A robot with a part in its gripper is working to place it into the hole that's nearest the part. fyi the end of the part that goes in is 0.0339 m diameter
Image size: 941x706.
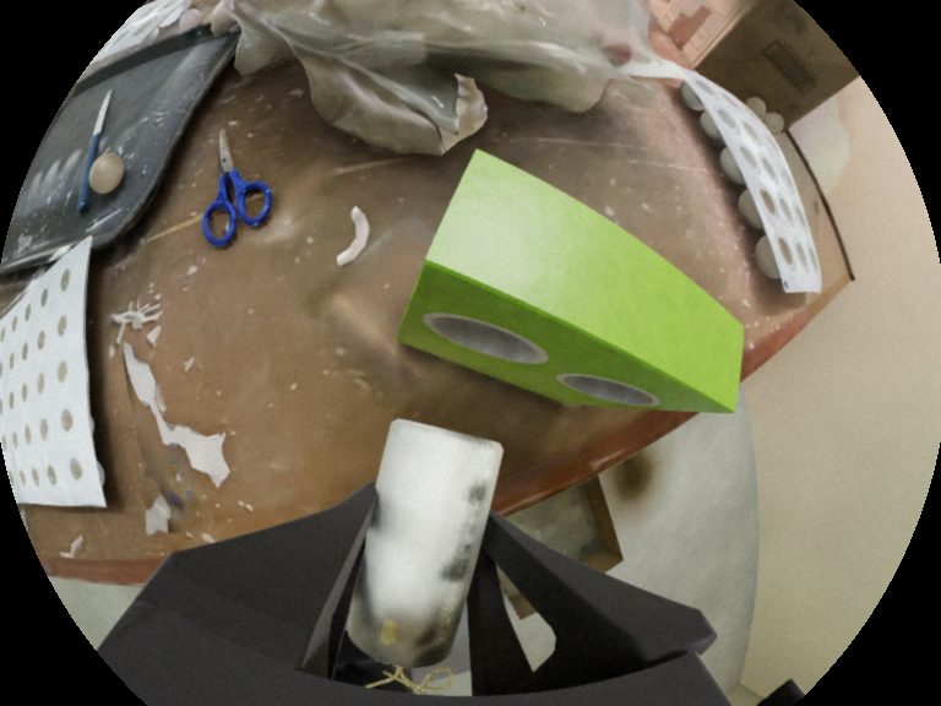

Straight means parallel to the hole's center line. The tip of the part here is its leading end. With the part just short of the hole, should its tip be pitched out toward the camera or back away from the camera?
Out toward the camera

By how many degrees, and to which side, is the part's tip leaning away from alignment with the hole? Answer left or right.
5 degrees, left

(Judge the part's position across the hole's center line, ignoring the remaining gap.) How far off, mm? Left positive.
1.6 mm

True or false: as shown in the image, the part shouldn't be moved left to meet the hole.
True
